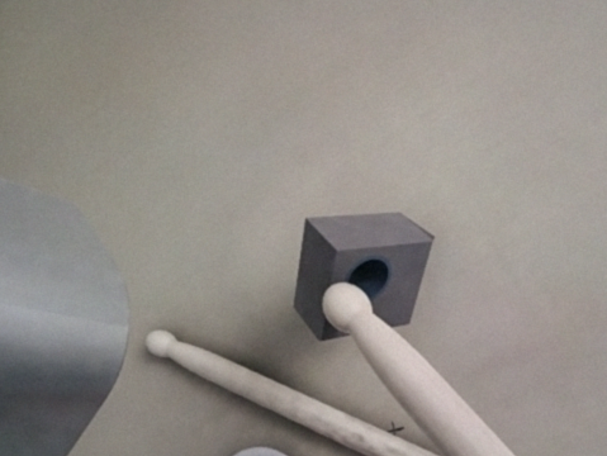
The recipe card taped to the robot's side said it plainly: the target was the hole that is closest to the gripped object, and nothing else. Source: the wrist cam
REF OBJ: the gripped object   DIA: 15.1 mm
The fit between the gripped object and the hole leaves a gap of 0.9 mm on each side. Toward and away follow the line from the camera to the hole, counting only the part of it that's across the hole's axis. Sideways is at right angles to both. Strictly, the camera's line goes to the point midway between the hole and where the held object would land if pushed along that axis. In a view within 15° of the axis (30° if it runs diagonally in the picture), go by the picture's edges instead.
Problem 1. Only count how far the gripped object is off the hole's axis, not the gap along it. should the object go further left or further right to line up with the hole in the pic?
further right
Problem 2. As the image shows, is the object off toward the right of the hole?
No
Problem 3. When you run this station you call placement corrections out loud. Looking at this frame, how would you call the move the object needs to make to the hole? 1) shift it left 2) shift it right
2
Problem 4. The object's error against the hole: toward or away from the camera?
Toward
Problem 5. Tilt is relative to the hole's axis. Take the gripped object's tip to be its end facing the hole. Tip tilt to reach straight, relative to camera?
7.1° away from the camera.
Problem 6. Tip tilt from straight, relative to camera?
7.1° toward the camera.
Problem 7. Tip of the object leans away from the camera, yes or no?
No
